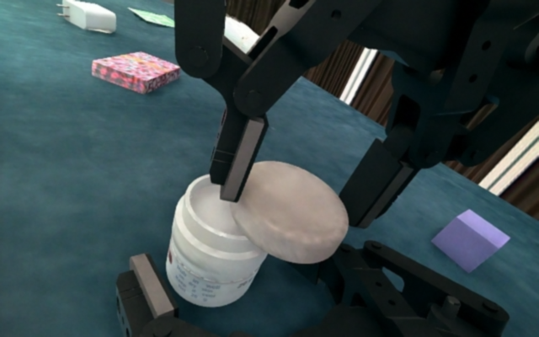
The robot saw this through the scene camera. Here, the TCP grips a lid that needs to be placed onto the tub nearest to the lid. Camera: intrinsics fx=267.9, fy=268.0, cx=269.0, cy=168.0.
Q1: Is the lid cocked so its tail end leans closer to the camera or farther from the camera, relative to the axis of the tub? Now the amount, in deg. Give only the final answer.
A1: Closer, 1°
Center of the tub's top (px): [234, 202]
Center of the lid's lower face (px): [285, 213]
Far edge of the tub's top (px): [247, 178]
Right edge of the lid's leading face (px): [338, 237]
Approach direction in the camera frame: [-0.33, 0.80, 0.50]
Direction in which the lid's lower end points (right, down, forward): [-0.34, 0.79, 0.51]
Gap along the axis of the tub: 2 mm
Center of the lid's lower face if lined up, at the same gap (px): [235, 199]
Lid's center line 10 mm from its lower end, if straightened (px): [293, 197]
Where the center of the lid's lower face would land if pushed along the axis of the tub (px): [284, 216]
